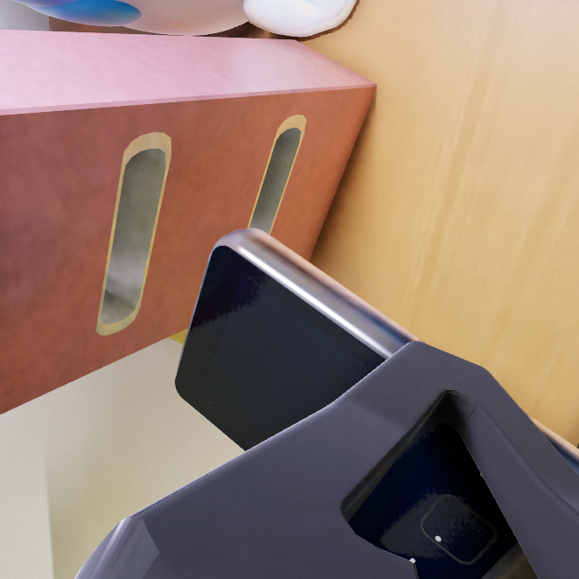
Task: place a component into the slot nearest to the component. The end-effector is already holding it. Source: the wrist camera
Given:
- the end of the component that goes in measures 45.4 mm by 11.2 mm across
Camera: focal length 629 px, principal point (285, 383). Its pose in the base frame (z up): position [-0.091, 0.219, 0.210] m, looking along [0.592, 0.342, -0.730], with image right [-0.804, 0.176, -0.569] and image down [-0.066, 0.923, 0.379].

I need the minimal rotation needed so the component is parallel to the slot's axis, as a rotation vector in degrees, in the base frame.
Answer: [0, 0, 1]
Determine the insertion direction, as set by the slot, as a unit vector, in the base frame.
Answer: [0.83, -0.56, 0.00]
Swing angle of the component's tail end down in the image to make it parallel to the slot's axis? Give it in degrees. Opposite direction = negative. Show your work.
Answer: Leading end at (201, 307)
50 mm back along its center line: (388, 451)
If it were straight, that would be at (391, 448)
The difference has a component of 3.8 px down in the image
At about 5.24 px/mm, that's 3.8 / 5.24 = 0.7 mm
Its tail end leans asin(0.7 / 50) = 1° that way, so its leading end points up in the image
So: -1
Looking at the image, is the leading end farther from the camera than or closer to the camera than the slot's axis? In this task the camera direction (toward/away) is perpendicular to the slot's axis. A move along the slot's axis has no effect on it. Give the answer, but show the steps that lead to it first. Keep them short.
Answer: Leading end at (201, 307), slot at (132, 243)
Gap along the axis ≈ 27.2 mm
Pushed straight in, it lands at (114, 242)
Its miss has a component of 15.1 px closer to the camera
Scale that way ≈ 2.68 px/mm
Offset = 15.1 / 2.68 = 5.6 mm
So: Closer
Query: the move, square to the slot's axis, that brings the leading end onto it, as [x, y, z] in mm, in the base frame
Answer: [1.0, 1.5, -5.8]
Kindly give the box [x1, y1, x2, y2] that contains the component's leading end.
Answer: [172, 228, 233, 373]
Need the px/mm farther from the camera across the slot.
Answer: 2.6
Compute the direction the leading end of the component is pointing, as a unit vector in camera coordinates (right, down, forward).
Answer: [-0.76, -0.59, 0.29]
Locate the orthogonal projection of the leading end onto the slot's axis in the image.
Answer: (216, 305)
